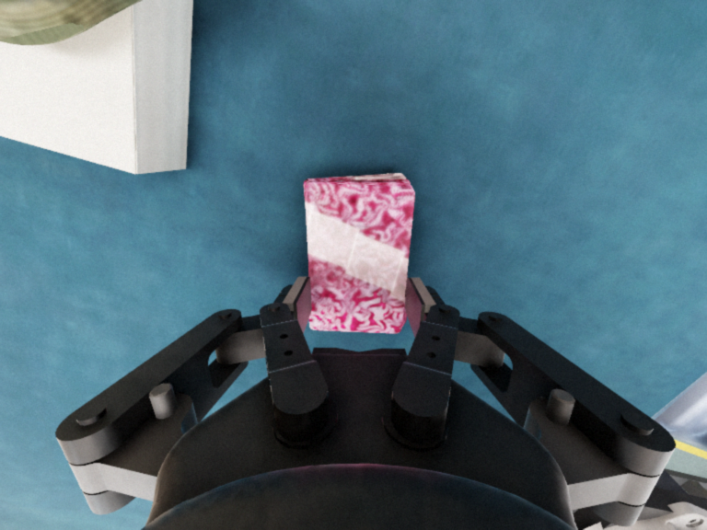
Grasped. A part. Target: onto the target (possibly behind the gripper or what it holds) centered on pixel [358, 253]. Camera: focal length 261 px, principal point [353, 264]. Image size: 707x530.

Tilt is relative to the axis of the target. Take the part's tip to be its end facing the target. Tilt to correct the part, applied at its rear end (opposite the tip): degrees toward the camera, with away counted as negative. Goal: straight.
-7°

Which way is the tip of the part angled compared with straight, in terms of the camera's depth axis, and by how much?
Away from the camera, 7°

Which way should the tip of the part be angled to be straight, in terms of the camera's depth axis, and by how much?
Toward the camera, 7°
